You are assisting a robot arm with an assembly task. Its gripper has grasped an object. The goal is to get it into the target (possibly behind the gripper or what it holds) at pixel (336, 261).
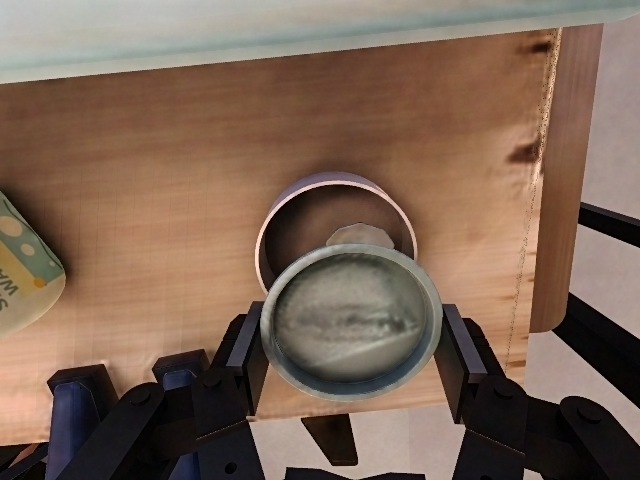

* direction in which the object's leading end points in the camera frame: [-0.04, -0.34, 0.94]
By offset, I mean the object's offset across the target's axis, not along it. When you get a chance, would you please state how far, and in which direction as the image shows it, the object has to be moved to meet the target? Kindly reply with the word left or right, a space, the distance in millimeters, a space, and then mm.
left 1.3 mm
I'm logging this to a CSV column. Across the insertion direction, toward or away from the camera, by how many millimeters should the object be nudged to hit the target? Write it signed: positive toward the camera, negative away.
20.1
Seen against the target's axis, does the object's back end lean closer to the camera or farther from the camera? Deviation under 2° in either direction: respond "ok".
ok
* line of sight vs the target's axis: 23°
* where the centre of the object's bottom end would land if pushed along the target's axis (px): [347, 306]
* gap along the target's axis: 7.8 mm
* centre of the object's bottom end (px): [349, 317]
